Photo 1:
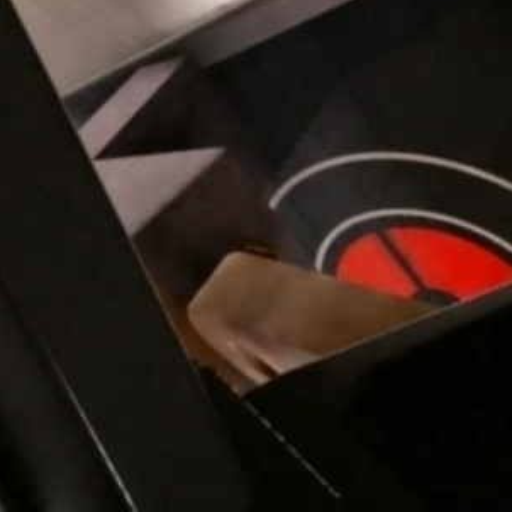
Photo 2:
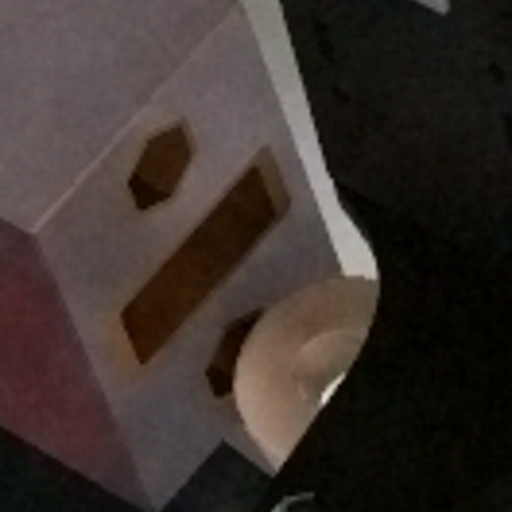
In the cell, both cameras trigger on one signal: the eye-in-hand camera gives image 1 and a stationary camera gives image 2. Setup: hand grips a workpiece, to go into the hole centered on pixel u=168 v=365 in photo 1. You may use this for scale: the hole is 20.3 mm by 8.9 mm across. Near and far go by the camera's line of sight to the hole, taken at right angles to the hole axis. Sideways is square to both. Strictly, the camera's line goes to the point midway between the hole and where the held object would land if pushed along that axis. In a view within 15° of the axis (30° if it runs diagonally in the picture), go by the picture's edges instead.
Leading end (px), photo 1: (230, 317)
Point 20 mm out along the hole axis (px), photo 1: (245, 392)
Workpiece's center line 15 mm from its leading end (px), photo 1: (304, 342)
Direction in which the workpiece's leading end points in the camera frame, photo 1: [-0.65, -0.01, 0.76]
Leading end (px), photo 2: (274, 332)
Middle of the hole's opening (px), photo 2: (199, 265)
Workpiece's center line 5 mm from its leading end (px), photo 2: (310, 360)
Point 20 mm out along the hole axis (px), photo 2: (361, 356)
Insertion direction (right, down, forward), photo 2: [-0.71, -0.38, 0.59]
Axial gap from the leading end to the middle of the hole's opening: 6 mm
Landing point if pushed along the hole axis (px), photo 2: (225, 304)
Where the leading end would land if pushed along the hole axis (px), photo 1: (208, 312)

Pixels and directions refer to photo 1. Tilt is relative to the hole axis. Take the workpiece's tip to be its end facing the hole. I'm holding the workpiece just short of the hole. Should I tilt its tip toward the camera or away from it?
Away from the camera.

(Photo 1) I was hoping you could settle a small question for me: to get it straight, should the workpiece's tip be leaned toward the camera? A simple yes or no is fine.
No

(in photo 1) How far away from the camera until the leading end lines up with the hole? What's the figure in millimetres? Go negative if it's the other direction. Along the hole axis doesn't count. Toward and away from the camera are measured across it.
-3

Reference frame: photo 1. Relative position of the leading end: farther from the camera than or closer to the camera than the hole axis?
Farther

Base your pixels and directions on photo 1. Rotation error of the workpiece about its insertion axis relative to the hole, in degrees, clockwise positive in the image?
-8

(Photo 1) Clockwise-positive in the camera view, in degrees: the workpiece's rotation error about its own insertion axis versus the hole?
-8°

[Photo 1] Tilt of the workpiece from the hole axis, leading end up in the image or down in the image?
Up
